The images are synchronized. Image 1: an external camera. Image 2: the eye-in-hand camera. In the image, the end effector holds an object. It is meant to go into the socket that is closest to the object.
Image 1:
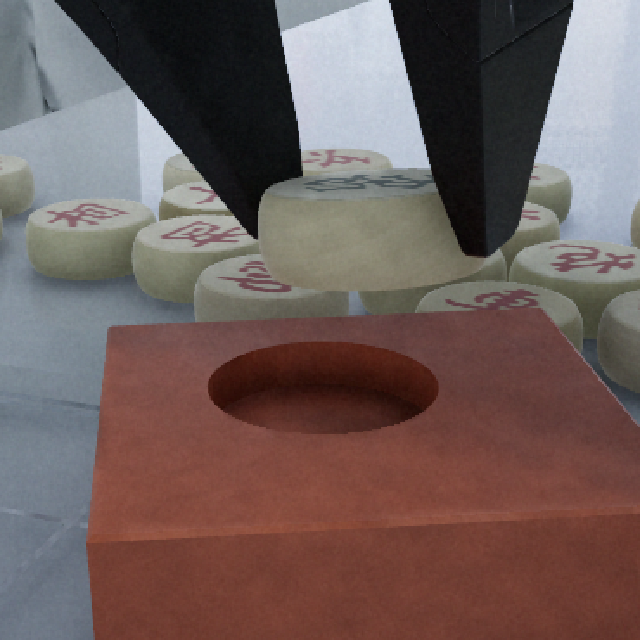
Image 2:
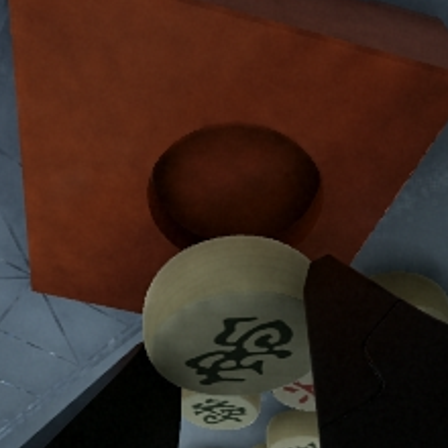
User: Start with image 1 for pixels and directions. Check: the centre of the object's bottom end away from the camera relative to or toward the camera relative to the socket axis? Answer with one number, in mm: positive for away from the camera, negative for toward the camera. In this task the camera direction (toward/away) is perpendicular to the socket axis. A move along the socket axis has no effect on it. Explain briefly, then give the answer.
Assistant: Image 1: leading end at (376, 267), socket at (322, 384)
Image 2: leading end at (233, 297), socket at (233, 204)
Let g be the gap along the axis, d the offset away from image 1's camera, and s the offset to the right in image 1
s ≈ 8.3 mm
In image 1 it looks 18.5 mm out along the axis: 0.92 g + 0.4 d - 0.01 s = 18.5
In image 2 it looks 1.3 mm across the axis (right is positive): 0.93 d - 0.36 s = 1.3
Solving: g = 18.2 mm, d = 4.6 mm
So: 4.6

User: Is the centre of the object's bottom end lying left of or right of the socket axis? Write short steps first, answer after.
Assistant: Leading end at (376, 267), socket at (322, 384)
Gap along the axis ≈ 18.3 mm
Pushed straight in, it lands at (374, 373)
Its miss has a component of 51.4 px right
Scale that way ≈ 6.15 px/mm
Offset = 51.4 / 6.15 = 8.4 mm
So: Right

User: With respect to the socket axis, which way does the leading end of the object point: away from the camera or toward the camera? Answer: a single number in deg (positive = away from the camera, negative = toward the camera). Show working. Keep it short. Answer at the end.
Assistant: If it were straight, the object would be seen about 72° from end-on
It's seen about 78° from end-on
Its back end leans 78 - 72 = 6° away from the camera, so its leading end points toward the camera
So: -6

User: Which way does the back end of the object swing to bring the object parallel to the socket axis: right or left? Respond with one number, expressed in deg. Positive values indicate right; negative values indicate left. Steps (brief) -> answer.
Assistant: Leading end at (376, 267)
10 mm back along its center line: (373, 204)
If it were straight, that would be at (377, 206)
The difference has a component of 3.7 px left
At about 6.44 px/mm, that's 3.7 / 6.44 = 0.6 mm
Its back end leans asin(0.6 / 10) = 3° that way, so its leading end points right
So: 3

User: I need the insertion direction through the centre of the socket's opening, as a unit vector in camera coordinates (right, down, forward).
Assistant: [0.02, 0.92, 0.40]

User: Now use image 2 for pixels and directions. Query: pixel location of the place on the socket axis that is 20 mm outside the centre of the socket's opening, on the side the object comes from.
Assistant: (229, 271)

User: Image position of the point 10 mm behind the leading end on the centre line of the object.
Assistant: (238, 337)

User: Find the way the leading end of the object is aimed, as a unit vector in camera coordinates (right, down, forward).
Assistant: [-0.03, -0.75, 0.66]

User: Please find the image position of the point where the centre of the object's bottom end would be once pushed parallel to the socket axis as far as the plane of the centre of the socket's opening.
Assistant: (236, 237)

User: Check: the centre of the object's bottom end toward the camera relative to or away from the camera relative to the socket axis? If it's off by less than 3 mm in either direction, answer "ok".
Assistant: Away
